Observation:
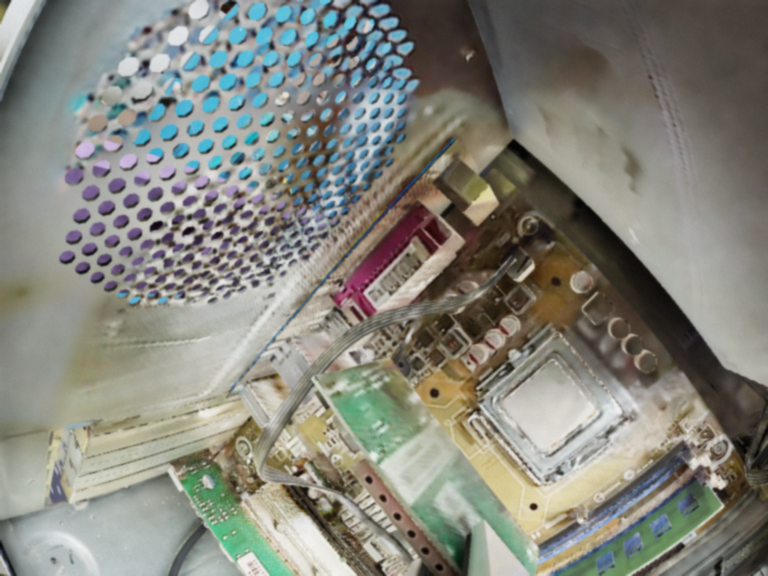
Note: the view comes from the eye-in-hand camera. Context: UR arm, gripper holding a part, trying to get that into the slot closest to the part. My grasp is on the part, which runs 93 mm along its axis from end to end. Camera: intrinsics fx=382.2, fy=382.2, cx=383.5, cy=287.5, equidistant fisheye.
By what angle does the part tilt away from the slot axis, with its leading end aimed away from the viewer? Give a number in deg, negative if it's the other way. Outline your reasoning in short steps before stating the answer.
Leading end at (348, 373)
50 mm back along its center line: (444, 501)
If it were straight, that would be at (450, 495)
The difference has a component of 0.3 px toward the viewer
At about 0.74 px/mm, that's 0.3 / 0.74 = 0.4 mm
Its back end leans asin(0.4 / 50) = 0° that way
Answer: 0
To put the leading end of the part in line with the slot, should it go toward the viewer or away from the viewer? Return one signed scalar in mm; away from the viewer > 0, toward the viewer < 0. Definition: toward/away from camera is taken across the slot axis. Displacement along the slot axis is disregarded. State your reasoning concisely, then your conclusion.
Leading end at (348, 373), slot at (197, 239)
Gap along the axis ≈ 62.6 mm
Pushed straight in, it lands at (249, 238)
Its miss has a component of 27.9 px away from the viewer
Scale that way ≈ 1.7 px/mm
Offset = 27.9 / 1.7 = 16.4 mm
Answer: -16.4
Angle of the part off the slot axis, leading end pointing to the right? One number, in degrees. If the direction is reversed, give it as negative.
3
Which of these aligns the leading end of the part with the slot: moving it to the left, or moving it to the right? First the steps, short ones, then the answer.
Leading end at (348, 373), slot at (197, 239)
Gap along the axis ≈ 62.6 mm
Pushed straight in, it lands at (249, 238)
Its miss has a component of 44.1 px to the right
Scale that way ≈ 2.79 px/mm
Offset = 44.1 / 2.79 = 15.8 mm
Answer: left
